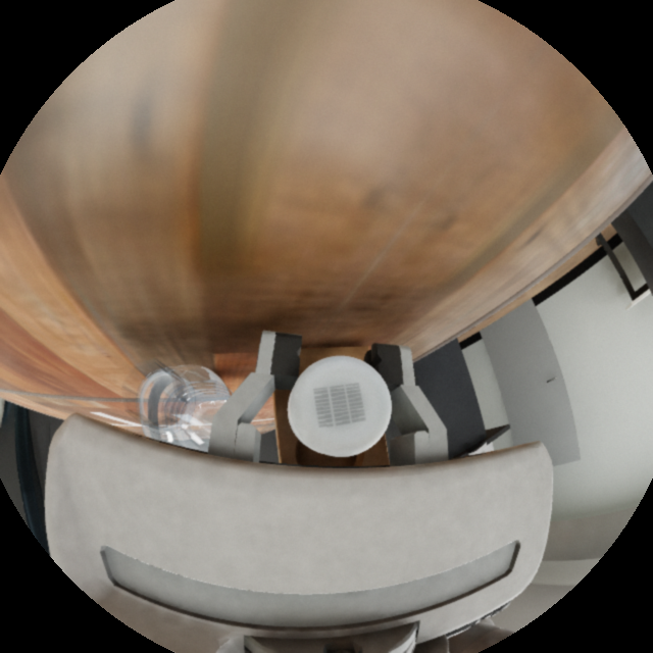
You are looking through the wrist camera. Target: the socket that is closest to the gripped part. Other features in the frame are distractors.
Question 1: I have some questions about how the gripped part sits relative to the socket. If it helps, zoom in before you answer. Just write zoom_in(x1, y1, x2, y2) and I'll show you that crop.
zoom_in(220, 330, 440, 550)
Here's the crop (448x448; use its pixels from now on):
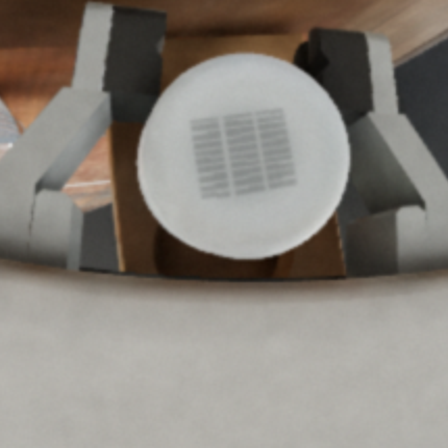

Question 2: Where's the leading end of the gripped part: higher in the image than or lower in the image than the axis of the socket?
Higher

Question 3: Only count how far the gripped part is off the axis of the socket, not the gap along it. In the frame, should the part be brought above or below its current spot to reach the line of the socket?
Below

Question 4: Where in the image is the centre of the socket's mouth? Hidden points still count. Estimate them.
(226, 248)

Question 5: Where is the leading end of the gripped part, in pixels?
(229, 163)

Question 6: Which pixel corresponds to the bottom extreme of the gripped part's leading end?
(228, 253)

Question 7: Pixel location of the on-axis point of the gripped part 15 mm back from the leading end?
(247, 155)

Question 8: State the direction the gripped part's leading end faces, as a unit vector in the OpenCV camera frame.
[-0.17, 0.41, 0.90]

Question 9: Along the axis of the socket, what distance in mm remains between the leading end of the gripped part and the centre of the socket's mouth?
Hard to tell when looking along the axis: probably 23 to 37 mm. A look from the side would help.

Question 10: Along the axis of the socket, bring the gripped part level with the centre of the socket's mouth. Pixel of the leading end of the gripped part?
(194, 180)
